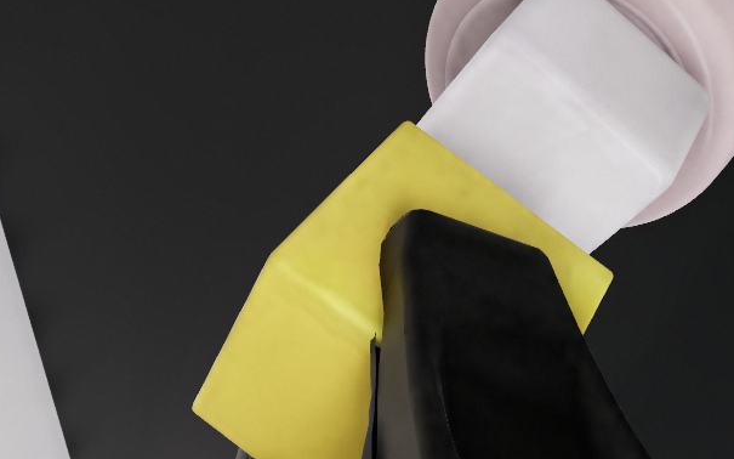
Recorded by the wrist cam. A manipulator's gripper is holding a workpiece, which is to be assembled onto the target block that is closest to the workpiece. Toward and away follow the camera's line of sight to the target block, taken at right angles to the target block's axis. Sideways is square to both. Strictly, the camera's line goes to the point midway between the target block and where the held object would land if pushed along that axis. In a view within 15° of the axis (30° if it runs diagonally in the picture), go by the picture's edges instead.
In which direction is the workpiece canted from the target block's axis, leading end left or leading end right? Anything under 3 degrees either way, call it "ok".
ok

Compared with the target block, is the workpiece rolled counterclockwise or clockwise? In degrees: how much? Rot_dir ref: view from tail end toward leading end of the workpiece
Counterclockwise, 7 degrees

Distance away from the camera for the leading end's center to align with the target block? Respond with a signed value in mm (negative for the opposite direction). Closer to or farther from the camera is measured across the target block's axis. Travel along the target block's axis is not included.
-8.8

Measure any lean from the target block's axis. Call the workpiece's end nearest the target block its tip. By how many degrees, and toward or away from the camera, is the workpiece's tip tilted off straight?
2 degrees, away from the camera.

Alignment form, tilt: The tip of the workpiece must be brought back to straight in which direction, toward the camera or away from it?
The tip must be brought back 2° toward the camera.
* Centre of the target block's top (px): x=519, y=176
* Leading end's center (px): x=458, y=270
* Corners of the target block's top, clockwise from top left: x=497, y=32, x=671, y=185, x=538, y=298, x=385, y=168
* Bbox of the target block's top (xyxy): [385, 32, 671, 298]
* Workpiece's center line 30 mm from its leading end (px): x=357, y=406
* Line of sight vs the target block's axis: 39 degrees
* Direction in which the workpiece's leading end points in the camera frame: [0.41, -0.53, 0.74]

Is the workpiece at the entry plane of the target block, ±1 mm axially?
No
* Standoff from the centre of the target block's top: 14.4 mm
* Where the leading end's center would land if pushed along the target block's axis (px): x=497, y=215
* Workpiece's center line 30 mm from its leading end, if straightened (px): x=358, y=413
